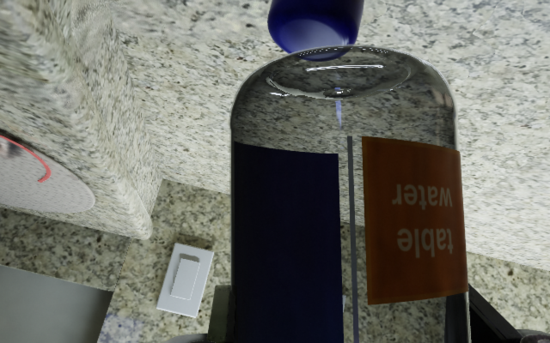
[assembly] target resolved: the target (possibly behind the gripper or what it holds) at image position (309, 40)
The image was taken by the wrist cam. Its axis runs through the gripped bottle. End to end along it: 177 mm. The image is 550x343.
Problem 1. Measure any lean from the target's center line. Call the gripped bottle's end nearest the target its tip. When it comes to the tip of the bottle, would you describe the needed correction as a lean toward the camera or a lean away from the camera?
Away
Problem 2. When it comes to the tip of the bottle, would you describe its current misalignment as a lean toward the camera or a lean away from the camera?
Toward
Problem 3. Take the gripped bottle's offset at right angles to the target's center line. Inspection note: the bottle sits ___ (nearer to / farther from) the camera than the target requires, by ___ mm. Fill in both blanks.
Nearer to, 2 mm
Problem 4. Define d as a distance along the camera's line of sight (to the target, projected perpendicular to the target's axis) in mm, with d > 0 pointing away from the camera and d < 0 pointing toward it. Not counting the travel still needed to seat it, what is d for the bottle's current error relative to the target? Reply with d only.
-2
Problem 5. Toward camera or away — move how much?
2 mm away from the camera.
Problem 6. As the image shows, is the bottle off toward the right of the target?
Yes
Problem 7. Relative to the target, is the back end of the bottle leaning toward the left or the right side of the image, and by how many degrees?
Toward the right side, 13 degrees
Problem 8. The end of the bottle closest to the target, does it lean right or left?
It leans left.
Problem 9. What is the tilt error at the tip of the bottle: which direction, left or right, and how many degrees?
Left, 13°
